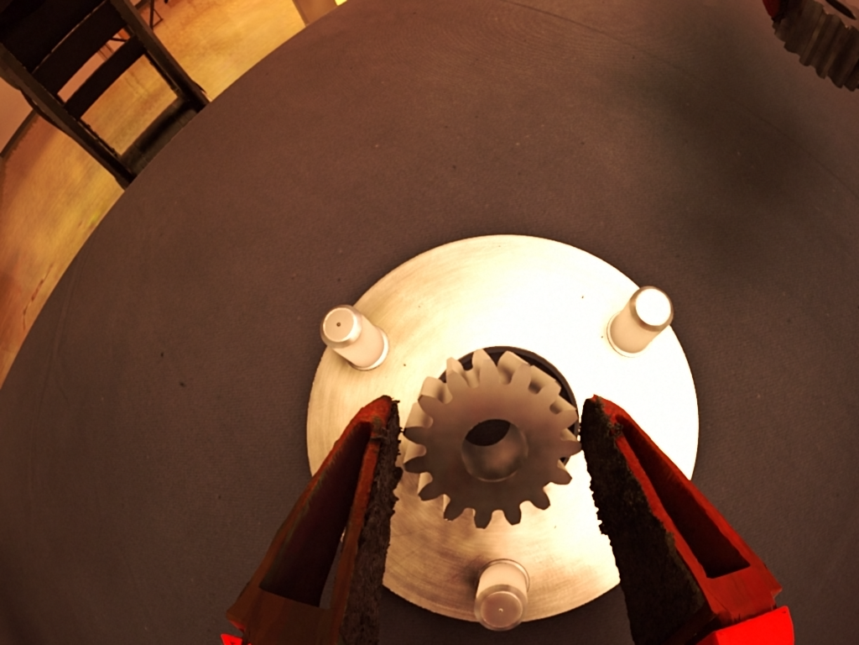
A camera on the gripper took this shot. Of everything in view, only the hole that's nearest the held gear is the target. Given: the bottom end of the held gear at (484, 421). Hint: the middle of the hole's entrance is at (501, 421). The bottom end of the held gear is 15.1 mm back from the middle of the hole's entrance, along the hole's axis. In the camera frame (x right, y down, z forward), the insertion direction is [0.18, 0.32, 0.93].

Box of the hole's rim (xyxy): [424, 346, 577, 498]
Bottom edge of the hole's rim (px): (502, 499)
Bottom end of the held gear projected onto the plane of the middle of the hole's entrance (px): (487, 425)
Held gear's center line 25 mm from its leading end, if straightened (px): (478, 411)
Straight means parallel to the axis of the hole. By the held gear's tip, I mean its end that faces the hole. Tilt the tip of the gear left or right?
Right
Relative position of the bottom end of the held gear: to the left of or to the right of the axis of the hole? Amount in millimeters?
Left, 5 mm
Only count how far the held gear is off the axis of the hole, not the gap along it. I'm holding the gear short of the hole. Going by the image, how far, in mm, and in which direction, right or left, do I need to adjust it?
5 mm, right
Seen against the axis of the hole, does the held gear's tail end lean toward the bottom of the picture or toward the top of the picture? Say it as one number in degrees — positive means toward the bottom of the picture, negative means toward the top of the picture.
21
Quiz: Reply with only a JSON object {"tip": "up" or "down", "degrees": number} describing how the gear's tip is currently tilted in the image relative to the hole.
{"tip": "up", "degrees": 21}
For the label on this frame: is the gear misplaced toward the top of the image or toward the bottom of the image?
Bottom
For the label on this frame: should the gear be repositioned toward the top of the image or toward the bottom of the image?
Top
